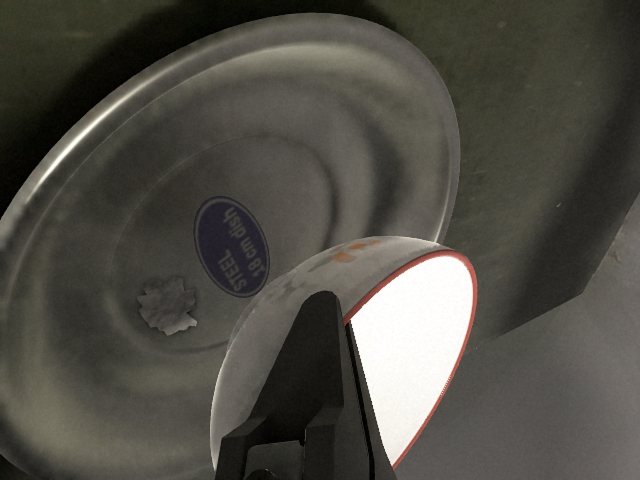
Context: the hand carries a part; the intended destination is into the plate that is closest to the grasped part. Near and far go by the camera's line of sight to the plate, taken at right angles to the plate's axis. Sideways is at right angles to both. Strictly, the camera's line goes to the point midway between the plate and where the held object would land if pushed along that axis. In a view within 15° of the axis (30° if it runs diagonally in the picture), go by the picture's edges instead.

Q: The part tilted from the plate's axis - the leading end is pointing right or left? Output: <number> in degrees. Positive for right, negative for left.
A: -9

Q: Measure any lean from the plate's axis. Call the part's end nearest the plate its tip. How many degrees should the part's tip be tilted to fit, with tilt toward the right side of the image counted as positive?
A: 9°

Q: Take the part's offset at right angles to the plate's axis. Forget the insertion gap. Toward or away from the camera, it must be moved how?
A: Toward the camera

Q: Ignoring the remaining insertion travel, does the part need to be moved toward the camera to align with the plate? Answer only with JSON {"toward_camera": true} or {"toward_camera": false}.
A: {"toward_camera": true}
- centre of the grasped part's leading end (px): (280, 329)
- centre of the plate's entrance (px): (275, 293)
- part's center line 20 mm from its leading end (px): (329, 367)
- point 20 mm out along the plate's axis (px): (315, 335)
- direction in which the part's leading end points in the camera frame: [-0.71, -0.42, 0.56]
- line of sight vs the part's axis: 58°
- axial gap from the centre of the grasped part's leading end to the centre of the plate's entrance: 9.6 mm
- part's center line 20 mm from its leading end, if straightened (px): (321, 375)
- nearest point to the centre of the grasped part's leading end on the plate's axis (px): (293, 312)
